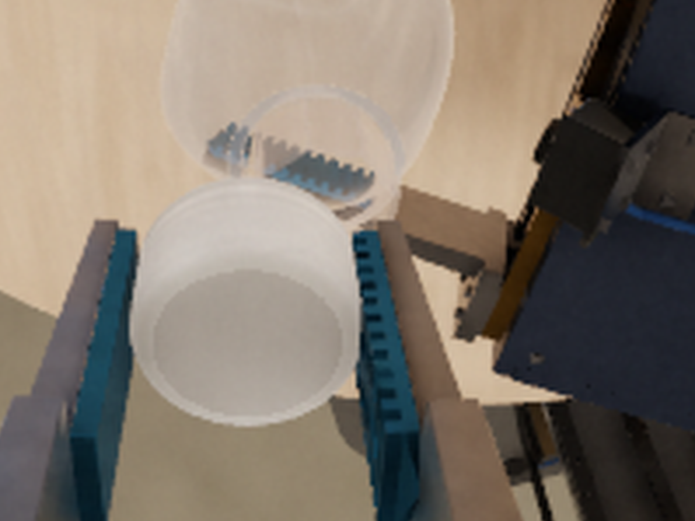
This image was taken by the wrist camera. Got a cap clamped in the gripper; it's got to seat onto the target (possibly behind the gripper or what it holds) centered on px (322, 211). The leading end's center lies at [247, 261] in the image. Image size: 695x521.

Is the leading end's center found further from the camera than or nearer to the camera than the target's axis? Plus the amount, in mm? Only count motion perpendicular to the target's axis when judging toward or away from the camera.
nearer, 5 mm

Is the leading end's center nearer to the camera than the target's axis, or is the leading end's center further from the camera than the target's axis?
nearer
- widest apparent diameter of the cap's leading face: 204 px
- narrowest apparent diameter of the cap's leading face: 168 px
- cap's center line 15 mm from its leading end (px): [247, 318]
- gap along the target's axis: 21 mm
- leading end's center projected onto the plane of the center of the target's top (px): [248, 189]
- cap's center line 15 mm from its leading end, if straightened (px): [246, 321]
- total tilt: 2 degrees
